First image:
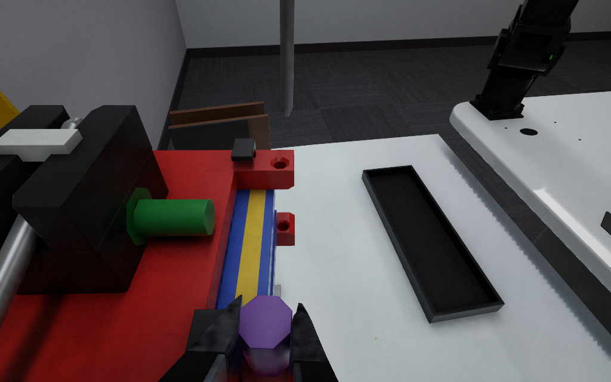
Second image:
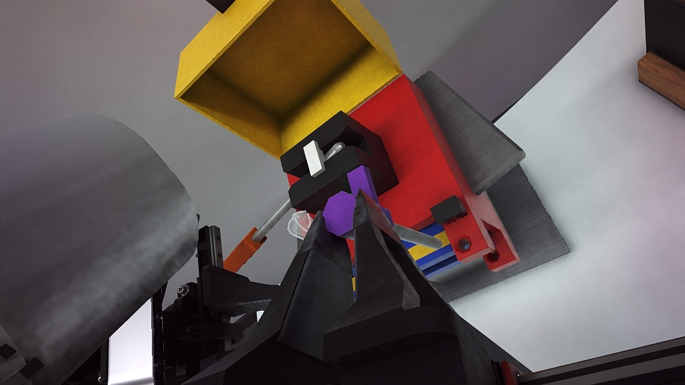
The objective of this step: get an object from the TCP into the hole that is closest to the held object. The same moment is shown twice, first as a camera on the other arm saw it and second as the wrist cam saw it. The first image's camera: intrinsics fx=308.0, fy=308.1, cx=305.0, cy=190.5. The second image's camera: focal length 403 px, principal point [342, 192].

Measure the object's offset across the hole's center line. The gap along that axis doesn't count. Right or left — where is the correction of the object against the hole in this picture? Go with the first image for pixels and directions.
Left
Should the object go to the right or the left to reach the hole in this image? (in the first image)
The left
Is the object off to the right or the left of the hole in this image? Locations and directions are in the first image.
The right
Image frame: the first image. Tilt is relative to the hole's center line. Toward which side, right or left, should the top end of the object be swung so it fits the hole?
left
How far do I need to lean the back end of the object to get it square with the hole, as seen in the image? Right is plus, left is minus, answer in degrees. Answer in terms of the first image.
-1.6°
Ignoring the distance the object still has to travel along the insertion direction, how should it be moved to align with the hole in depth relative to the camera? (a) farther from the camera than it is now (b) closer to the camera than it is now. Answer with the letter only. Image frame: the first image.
a
